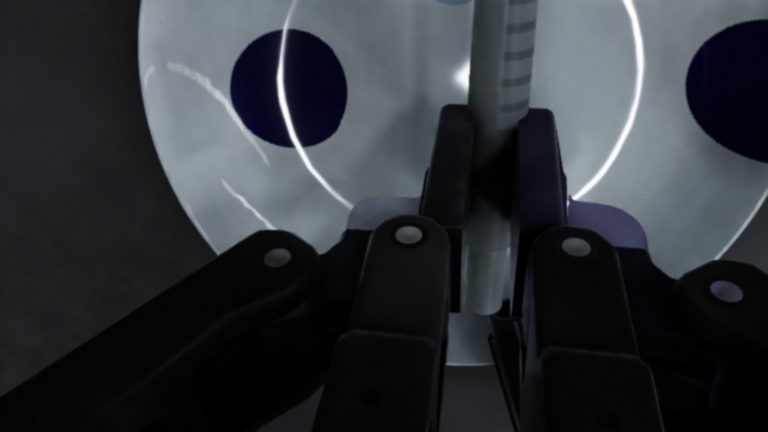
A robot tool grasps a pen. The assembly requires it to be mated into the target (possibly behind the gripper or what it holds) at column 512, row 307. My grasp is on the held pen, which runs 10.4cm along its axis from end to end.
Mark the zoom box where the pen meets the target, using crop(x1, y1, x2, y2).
crop(430, 240, 620, 430)
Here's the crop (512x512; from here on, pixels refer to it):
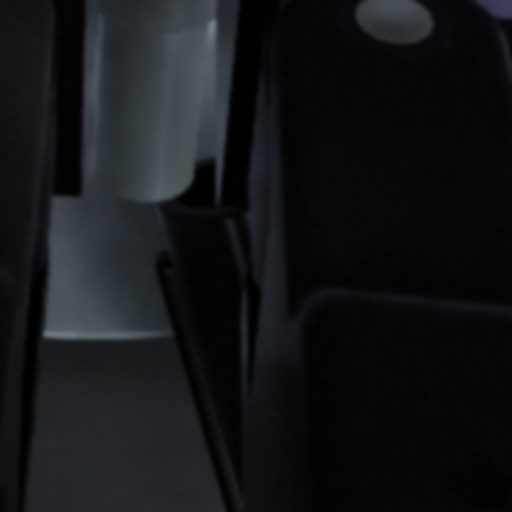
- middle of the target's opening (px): (222, 183)
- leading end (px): (142, 169)
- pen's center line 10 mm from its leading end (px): (149, 73)
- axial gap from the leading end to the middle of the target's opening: 5.5 mm
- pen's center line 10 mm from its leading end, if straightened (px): (113, 63)
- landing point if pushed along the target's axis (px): (158, 226)
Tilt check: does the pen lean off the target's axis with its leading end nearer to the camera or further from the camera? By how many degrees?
15° further
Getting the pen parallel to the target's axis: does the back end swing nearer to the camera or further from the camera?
further
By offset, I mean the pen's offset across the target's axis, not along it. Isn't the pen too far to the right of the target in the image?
No
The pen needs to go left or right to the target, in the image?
Right
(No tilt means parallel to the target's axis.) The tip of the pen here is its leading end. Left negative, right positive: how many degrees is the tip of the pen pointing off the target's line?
-16°
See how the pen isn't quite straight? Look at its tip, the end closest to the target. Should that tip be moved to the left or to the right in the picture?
Right
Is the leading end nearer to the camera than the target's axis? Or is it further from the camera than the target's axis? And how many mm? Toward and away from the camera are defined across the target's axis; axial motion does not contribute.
5.3 mm nearer
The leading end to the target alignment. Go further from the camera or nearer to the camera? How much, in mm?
5.3 mm further
